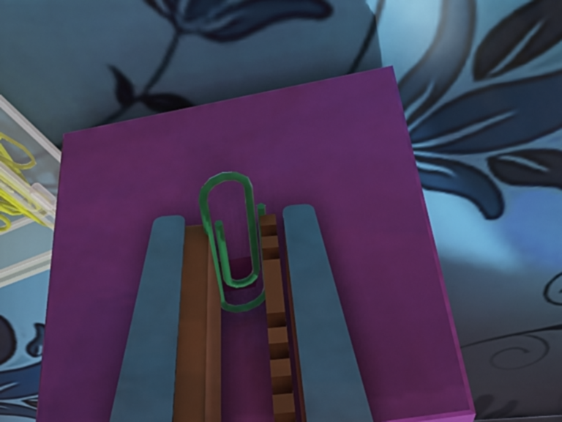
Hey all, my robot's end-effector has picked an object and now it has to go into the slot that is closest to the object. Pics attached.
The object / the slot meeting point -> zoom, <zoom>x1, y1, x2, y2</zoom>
<zoom>120, 142, 400, 422</zoom>
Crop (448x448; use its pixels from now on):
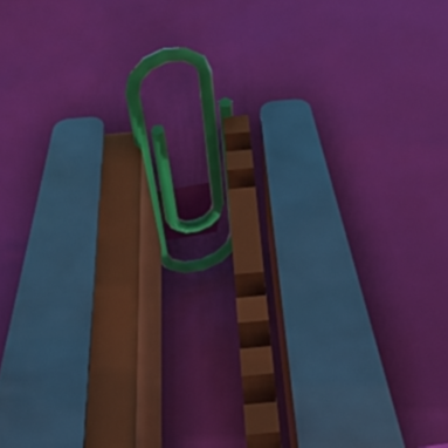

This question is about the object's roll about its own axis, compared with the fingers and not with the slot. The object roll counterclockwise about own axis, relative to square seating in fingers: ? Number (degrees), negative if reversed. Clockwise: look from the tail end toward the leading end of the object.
+14

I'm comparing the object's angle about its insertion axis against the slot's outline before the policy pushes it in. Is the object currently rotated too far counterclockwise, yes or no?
Yes.

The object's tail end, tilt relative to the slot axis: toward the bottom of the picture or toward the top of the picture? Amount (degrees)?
13° up

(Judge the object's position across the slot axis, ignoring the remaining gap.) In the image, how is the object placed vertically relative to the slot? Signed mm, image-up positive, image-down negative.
-6.1 mm

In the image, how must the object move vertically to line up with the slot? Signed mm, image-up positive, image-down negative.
+6.1 mm

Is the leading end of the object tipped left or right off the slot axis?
left

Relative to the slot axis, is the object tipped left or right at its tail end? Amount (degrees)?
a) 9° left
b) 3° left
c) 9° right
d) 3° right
c

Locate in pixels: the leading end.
[202, 267]

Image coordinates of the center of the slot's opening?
[159, 215]

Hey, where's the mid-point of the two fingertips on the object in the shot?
[190, 184]

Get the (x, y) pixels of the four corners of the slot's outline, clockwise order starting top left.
[99, 201], [218, 180], [222, 230], [100, 251]

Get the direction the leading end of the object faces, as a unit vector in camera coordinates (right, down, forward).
[0.03, 0.66, 0.75]

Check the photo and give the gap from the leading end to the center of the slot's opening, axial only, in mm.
1.1

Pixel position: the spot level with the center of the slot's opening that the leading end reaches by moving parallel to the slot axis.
[205, 271]

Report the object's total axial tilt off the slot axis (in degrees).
16
